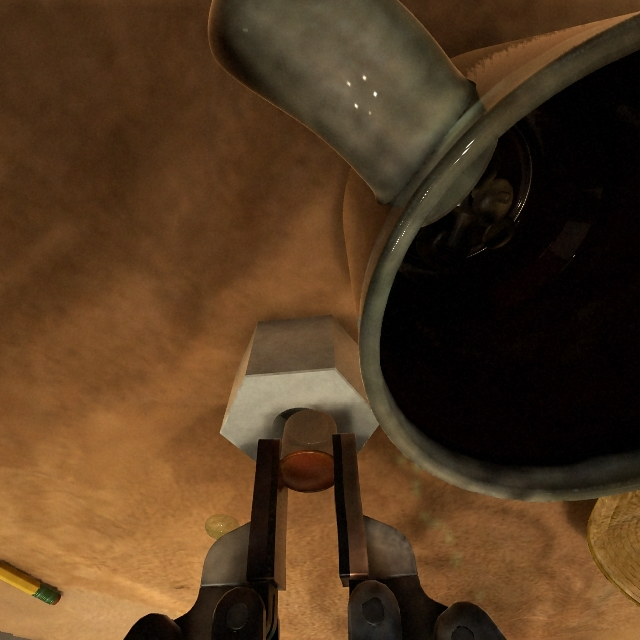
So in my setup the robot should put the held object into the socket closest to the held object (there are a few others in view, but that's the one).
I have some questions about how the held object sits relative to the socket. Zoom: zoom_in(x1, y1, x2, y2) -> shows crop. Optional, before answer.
zoom_in(270, 390, 390, 510)
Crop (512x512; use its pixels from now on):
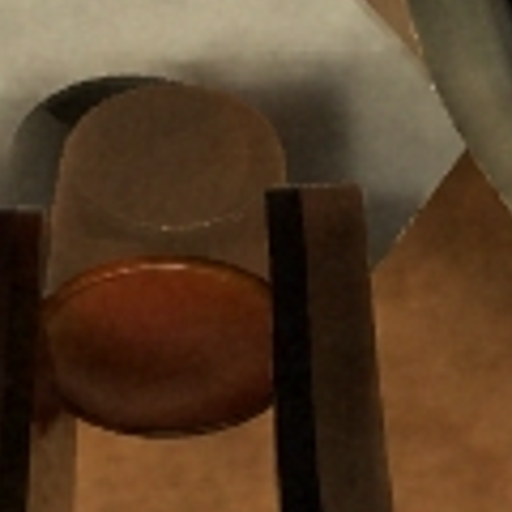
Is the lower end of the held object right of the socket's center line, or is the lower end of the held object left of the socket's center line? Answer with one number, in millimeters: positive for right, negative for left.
3.6
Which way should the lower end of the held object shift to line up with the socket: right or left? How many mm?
left, 3.6 mm
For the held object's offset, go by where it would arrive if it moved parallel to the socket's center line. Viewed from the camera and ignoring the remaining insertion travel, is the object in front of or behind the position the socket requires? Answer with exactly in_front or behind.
in_front
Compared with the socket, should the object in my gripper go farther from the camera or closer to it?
It should go farther from the camera.
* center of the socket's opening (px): (129, 161)
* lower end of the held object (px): (173, 156)
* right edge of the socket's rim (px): (250, 164)
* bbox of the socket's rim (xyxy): [9, 74, 247, 241]
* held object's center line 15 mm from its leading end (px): (167, 313)
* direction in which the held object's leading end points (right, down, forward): [0.00, -0.54, 0.84]
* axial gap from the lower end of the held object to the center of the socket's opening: 1.6 mm
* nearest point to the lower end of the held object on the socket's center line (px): (128, 176)
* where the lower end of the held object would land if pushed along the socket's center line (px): (173, 141)
